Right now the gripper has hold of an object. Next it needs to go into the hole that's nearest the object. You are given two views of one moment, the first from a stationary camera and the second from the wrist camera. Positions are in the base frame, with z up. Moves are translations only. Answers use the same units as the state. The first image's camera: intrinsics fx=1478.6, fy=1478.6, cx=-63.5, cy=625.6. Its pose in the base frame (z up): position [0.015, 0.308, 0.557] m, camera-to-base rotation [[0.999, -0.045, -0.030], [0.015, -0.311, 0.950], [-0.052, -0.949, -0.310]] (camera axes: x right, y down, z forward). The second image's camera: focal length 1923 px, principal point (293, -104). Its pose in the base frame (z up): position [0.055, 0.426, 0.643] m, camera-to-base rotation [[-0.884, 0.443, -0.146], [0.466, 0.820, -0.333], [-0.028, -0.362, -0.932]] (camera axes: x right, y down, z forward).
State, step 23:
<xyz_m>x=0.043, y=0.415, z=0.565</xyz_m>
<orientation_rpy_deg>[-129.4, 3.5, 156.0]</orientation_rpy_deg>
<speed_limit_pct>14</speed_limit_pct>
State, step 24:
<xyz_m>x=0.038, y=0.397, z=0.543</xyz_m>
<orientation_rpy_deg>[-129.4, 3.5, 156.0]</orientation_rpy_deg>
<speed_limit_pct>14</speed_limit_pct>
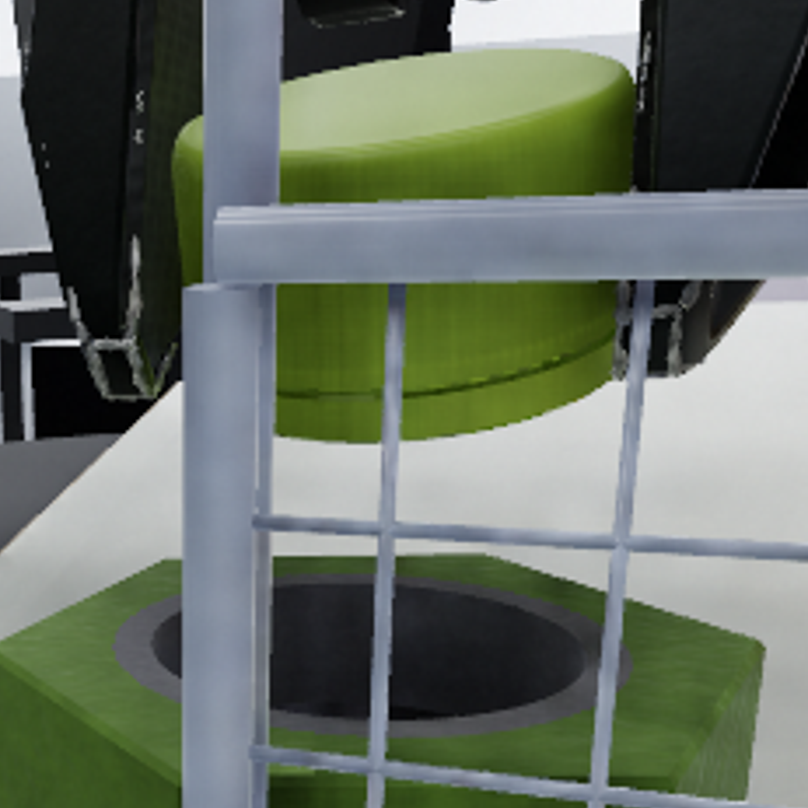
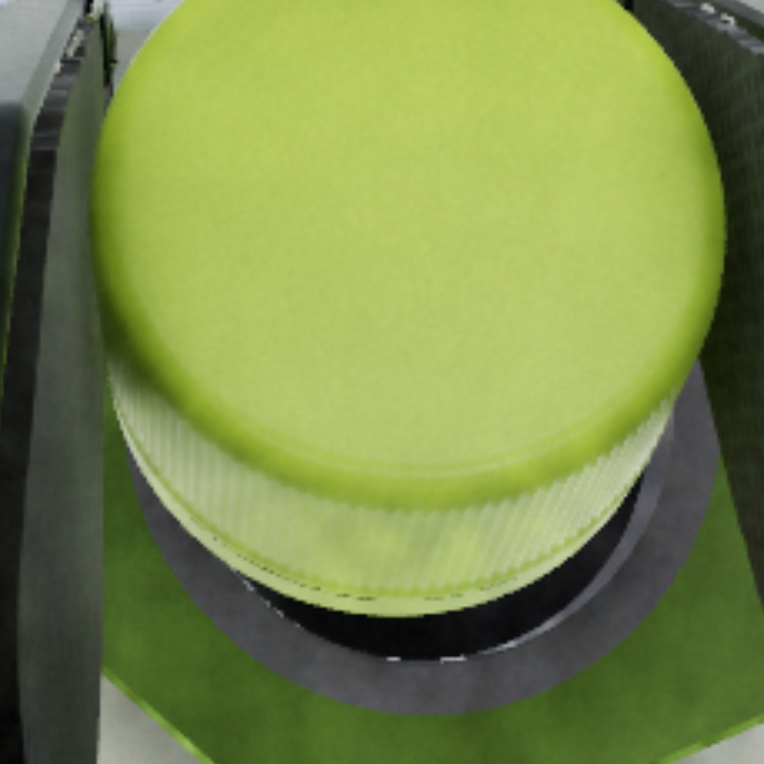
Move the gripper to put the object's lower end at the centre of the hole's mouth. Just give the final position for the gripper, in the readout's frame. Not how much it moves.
x=0.036, y=0.399, z=0.522
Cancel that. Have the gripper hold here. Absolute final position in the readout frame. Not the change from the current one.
x=0.038, y=0.397, z=0.543
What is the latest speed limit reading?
14%
